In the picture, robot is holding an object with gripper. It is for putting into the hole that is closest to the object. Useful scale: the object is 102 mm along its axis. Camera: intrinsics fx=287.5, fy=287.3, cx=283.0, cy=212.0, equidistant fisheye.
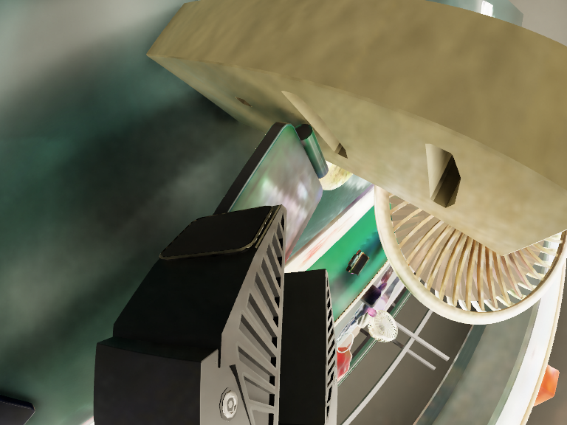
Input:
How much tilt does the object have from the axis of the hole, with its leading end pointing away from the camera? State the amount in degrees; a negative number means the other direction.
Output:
+18

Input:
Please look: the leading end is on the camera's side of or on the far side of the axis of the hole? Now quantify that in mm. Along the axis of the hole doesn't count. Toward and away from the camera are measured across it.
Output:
Far side, 12.7 mm

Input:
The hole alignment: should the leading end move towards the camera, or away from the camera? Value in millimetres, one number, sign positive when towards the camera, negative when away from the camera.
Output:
+12.7

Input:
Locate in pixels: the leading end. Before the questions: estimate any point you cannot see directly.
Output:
(315, 145)

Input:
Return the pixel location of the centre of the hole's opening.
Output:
(323, 130)

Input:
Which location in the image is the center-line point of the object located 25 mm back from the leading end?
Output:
(287, 193)

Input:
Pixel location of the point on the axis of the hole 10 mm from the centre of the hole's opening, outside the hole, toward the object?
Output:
(309, 152)

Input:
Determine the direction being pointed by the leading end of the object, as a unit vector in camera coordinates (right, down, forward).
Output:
[0.49, -0.84, 0.25]

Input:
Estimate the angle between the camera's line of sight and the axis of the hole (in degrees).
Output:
76°

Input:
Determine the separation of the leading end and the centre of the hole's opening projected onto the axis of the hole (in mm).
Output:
3.8 mm

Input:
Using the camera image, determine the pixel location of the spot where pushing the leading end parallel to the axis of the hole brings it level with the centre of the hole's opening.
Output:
(320, 137)
